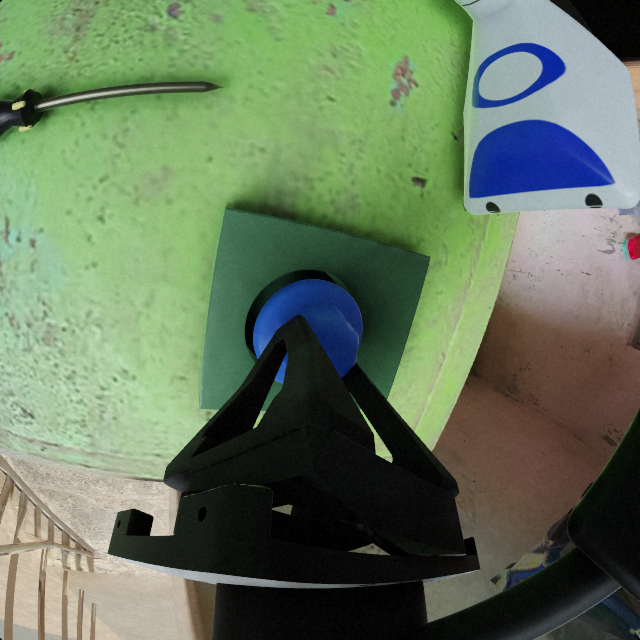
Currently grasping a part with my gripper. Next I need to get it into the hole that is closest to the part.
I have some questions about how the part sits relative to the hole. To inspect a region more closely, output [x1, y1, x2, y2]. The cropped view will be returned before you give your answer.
[190, 240, 440, 490]
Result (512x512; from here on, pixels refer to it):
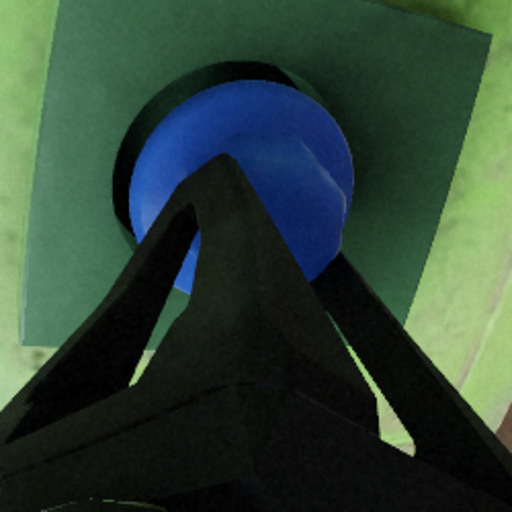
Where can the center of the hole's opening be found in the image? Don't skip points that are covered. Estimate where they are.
[234, 182]
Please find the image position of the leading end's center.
[244, 194]
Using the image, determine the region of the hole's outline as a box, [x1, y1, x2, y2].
[112, 61, 343, 290]
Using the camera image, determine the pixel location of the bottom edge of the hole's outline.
[236, 287]
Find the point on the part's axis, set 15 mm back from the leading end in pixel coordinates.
[266, 218]
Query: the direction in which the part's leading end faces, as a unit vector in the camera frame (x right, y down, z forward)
[-0.35, -0.31, 0.88]
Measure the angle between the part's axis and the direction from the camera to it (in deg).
28
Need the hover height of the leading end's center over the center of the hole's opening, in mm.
3.3
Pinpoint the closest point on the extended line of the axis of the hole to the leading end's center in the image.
[238, 187]
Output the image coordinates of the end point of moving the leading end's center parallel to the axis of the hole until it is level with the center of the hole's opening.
[240, 189]
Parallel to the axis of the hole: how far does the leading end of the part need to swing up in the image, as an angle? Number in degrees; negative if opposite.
+1
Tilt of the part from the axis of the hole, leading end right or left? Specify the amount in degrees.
1 degree right
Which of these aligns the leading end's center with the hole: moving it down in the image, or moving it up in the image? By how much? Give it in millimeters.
2.1 mm up
